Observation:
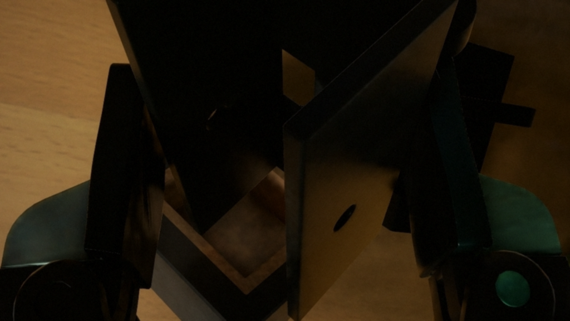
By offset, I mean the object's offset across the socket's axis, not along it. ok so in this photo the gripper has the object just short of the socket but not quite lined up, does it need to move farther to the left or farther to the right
farther to the left

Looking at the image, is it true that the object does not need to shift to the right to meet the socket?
Yes

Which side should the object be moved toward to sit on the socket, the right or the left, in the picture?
left

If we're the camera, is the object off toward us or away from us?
toward us

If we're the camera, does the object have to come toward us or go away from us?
away from us

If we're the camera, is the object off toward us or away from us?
toward us

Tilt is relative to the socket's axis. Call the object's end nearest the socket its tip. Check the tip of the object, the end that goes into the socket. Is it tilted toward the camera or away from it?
Away from it

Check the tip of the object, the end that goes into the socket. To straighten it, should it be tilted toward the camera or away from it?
Toward the camera

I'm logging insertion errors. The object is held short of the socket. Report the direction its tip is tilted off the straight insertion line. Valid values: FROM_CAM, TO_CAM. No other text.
FROM_CAM

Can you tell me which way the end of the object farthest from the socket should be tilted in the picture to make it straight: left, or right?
Right

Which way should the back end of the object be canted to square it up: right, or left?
It should be canted right.
